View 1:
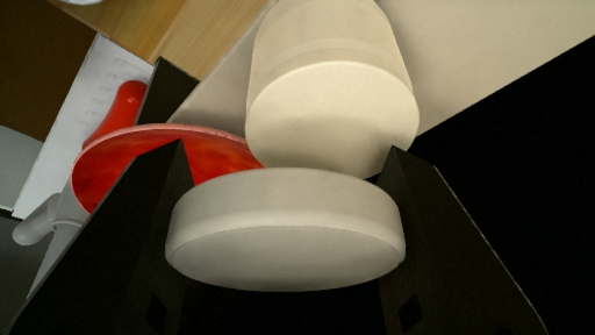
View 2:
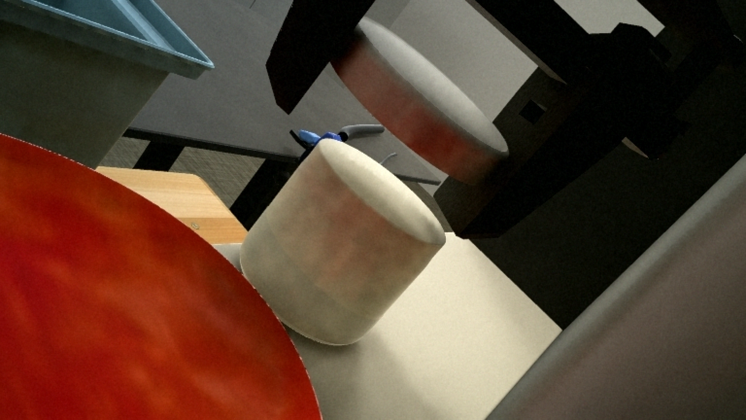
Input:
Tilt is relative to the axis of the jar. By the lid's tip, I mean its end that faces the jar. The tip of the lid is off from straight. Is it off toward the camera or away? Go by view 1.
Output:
toward

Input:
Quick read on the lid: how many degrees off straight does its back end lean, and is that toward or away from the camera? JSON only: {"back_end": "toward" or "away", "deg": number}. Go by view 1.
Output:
{"back_end": "away", "deg": 6}

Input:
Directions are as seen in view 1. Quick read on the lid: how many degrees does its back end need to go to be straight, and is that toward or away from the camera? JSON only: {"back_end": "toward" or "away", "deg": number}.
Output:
{"back_end": "toward", "deg": 6}

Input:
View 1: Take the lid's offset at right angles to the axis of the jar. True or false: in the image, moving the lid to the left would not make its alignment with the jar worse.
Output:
False

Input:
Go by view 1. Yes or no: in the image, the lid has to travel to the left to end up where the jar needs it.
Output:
No

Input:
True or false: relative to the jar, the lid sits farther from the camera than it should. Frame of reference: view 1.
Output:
True
